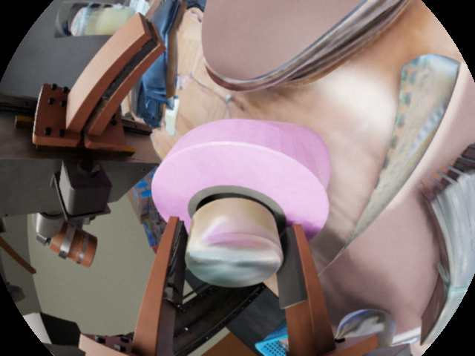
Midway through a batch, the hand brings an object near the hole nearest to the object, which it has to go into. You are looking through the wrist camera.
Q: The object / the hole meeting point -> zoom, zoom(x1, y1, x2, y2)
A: zoom(160, 140, 300, 280)
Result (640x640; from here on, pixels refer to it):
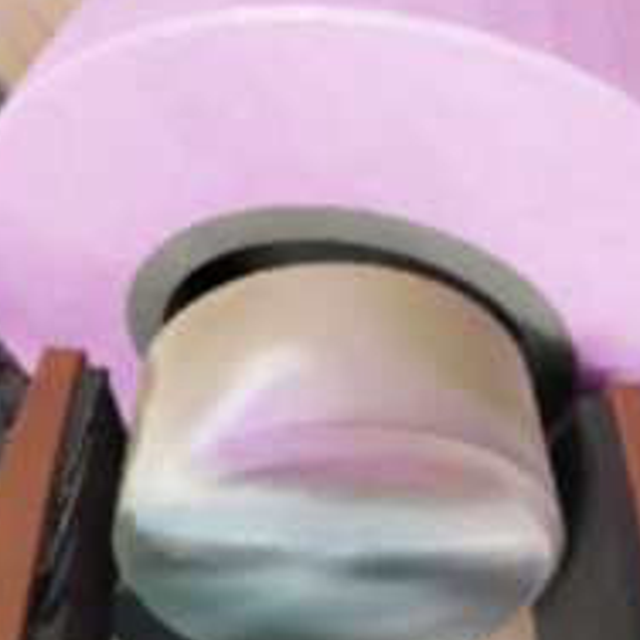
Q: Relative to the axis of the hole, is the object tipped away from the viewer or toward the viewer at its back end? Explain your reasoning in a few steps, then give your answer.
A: If it were straight, the object would be seen about 61° from end-on
It's seen about 49° from end-on
Its back end leans 61 - 49 = 12° toward the viewer, so its leading end points away from the viewer
Answer: toward
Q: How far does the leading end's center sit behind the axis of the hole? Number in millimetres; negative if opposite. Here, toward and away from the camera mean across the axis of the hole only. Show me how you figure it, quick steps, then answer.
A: Leading end at (334, 423), hole at (346, 373)
Gap along the axis ≈ 9.5 mm
Pushed straight in, it lands at (346, 358)
Its miss has a component of 14.7 px toward the viewer
Scale that way ≈ 4.25 px/mm
Offset = 14.7 / 4.25 = 3.5 mm
Answer: -3.5
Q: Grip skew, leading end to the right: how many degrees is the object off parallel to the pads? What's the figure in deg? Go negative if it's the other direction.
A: 0
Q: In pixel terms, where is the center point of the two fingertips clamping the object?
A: (341, 446)
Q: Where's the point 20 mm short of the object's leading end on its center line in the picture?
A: (338, 566)
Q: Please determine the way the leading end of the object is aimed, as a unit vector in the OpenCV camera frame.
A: [-0.03, -0.52, 0.85]
